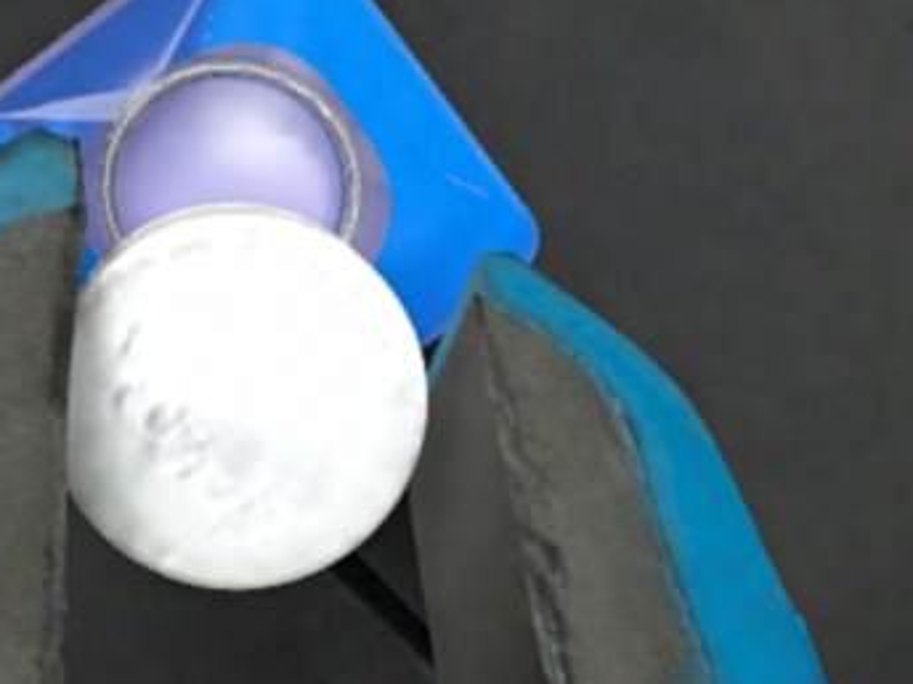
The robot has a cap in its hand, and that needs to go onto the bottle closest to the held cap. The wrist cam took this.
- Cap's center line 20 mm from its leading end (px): (234, 401)
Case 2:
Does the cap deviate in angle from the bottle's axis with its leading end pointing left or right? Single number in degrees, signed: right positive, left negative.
0
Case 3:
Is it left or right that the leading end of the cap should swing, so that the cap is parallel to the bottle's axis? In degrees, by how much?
0 degrees
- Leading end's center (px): (230, 377)
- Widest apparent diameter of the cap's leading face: 349 px
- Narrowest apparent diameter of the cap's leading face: 342 px
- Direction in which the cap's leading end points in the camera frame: [0.03, -0.10, 0.99]
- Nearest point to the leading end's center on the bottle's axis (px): (234, 198)
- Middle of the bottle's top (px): (231, 190)
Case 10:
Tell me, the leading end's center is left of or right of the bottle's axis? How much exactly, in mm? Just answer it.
Left, 0.3 mm
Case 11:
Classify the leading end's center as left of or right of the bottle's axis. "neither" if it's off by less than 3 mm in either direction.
neither
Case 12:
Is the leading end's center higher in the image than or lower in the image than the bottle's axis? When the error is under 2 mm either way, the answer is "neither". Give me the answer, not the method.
Lower
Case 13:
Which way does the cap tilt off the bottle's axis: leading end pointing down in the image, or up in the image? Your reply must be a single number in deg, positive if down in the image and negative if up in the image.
+2
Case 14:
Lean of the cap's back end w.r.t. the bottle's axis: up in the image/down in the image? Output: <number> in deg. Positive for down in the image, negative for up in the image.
-2
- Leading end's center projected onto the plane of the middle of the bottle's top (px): (227, 351)
